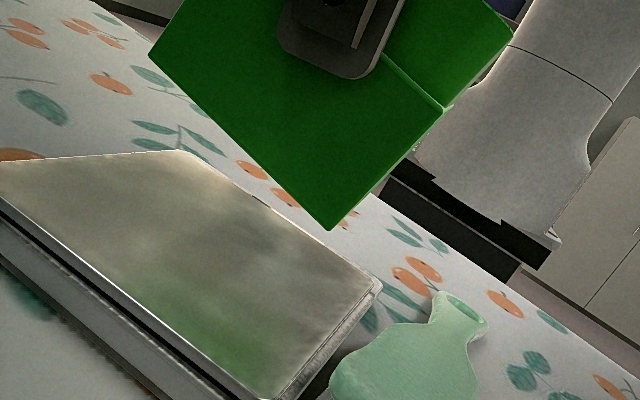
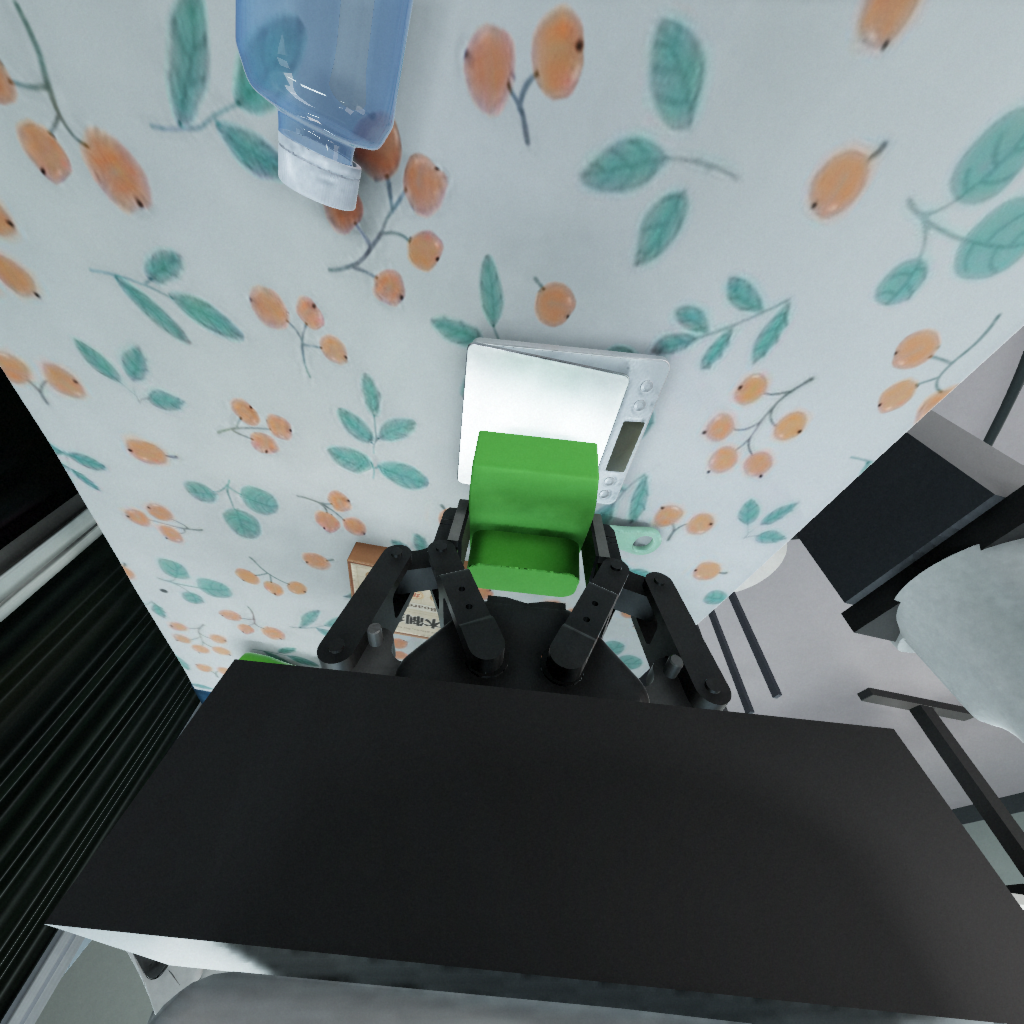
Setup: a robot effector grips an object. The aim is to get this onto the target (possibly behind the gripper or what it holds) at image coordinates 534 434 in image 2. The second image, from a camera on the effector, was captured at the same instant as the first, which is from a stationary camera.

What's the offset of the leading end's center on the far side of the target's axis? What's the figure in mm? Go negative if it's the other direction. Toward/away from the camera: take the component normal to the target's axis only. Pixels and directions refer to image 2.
4.7

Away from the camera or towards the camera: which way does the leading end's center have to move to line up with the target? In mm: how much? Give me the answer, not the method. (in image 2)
Towards, 4.7 mm

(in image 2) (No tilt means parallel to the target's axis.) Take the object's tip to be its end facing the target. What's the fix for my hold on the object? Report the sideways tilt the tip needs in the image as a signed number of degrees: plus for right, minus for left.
-1.8°

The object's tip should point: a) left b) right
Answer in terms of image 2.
a

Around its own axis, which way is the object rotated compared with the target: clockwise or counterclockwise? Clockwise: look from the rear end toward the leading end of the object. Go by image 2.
Counterclockwise

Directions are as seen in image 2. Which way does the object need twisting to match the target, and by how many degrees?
Clockwise, 4.2°

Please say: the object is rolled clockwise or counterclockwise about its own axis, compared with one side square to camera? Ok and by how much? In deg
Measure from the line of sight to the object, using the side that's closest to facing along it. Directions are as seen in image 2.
Clockwise, 3.1 degrees

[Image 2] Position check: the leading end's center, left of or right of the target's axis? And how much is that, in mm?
Left, 0.6 mm

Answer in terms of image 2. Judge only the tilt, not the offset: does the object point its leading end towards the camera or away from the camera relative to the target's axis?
Towards

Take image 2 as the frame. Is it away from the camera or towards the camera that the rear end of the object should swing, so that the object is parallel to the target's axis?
Towards

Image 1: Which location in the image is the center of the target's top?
(210, 234)

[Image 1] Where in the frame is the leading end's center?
(279, 133)

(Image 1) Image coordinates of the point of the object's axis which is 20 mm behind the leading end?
(323, 81)

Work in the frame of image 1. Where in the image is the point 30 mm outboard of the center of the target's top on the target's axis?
(251, 155)

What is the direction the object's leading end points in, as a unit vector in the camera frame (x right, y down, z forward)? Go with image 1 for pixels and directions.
[-0.64, 0.69, 0.33]

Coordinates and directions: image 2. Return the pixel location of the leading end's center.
(531, 476)

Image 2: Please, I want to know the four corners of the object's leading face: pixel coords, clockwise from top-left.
(479, 429), (597, 443), (574, 514), (479, 503)

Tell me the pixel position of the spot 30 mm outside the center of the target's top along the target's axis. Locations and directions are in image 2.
(533, 459)

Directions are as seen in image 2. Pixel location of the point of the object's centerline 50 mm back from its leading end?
(526, 549)

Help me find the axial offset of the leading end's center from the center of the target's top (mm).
40.6 mm

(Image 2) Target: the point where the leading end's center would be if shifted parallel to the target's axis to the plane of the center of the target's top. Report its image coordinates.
(533, 441)

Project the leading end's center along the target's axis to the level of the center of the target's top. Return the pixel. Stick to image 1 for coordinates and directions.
(222, 242)

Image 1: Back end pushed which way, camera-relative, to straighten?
Away from the camera.

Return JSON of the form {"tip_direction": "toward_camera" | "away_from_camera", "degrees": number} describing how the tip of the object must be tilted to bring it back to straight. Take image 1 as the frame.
{"tip_direction": "toward_camera", "degrees": 4.3}

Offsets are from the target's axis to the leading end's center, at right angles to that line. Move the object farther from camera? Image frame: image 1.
Yes

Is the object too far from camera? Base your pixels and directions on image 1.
No
